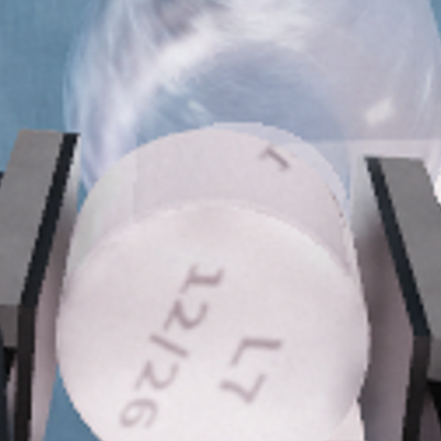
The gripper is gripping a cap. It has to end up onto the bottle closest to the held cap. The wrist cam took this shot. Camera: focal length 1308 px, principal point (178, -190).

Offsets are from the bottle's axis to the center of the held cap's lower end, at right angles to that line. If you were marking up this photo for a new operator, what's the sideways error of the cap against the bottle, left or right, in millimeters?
Left, 3 mm

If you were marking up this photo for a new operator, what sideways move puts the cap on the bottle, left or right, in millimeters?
Right, 3 mm

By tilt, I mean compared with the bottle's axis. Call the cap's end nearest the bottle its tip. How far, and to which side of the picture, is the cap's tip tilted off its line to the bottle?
4° to the left
